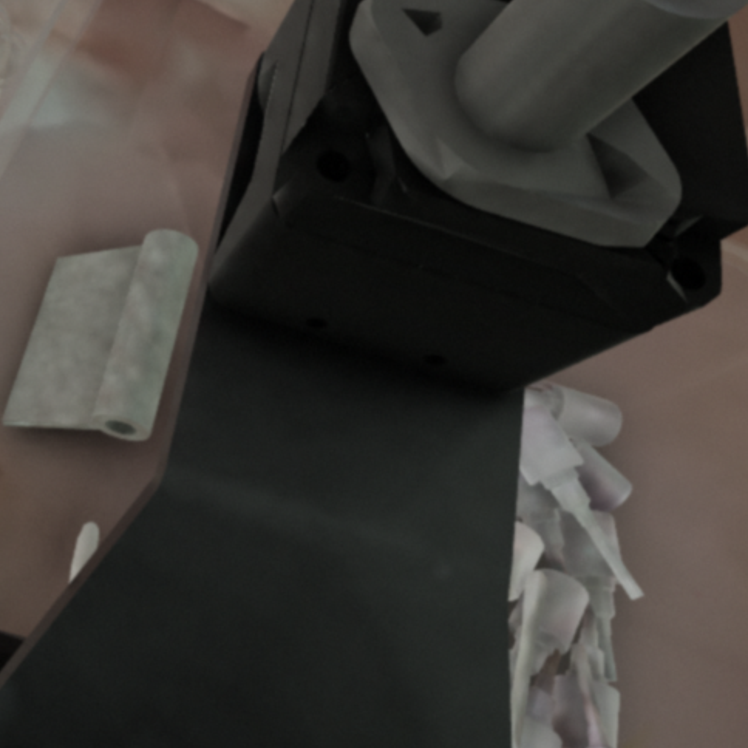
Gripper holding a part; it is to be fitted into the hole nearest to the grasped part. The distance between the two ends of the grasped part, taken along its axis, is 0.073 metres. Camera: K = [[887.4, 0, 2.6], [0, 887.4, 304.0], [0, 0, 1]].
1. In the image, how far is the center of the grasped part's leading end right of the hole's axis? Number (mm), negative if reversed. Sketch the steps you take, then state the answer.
Leading end at (92, 522), hole at (120, 427)
Gap along the axis ≈ 21.4 mm
Pushed straight in, it lands at (119, 427)
Its miss has a component of 1.4 px left
Scale that way ≈ 4.76 px/mm
Offset = 1.4 / 4.76 = 0.3 mm
Answer: -0.3
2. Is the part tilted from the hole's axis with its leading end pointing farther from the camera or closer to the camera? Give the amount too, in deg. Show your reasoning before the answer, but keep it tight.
If it were straight, the part would be seen about 75° from end-on
It's seen about 84° from end-on
Its back end leans 84 - 75 = 9° farther from the camera, so its leading end points closer to the camera
Answer: closer, 9°
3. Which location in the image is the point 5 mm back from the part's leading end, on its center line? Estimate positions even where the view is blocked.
(86, 547)
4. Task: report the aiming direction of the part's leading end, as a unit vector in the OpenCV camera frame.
[0.29, -0.91, 0.30]
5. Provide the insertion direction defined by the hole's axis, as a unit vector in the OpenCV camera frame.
[0.31, -0.84, 0.44]
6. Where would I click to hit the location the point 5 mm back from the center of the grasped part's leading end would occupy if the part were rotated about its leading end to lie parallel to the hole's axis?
(86, 546)
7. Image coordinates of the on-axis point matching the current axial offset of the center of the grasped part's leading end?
(94, 523)
